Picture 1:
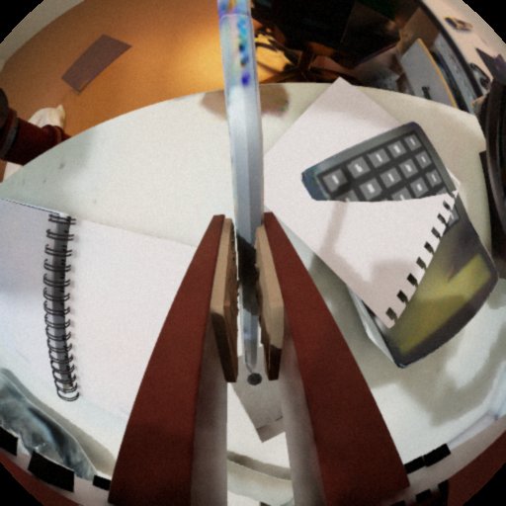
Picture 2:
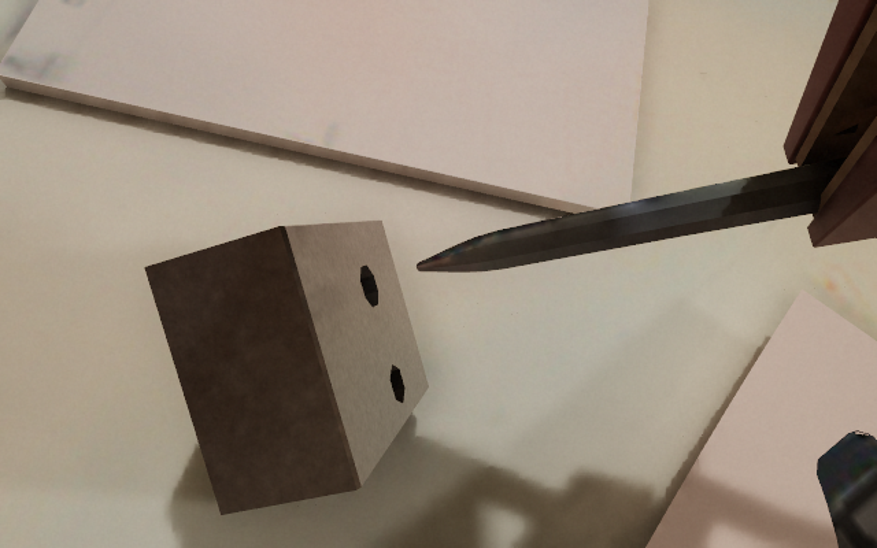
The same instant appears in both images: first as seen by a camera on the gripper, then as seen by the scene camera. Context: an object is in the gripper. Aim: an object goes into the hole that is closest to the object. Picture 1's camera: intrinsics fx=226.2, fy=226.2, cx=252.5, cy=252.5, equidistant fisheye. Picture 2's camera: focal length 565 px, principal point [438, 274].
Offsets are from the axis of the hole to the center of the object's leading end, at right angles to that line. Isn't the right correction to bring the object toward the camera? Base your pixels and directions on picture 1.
No
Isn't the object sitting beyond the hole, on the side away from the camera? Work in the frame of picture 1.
No
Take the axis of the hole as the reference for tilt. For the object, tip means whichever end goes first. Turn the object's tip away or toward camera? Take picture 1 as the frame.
toward
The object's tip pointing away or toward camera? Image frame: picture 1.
away
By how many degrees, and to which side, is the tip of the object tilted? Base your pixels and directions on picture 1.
5° to the left
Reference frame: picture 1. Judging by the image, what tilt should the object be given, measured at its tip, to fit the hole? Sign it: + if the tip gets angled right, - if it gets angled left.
5°
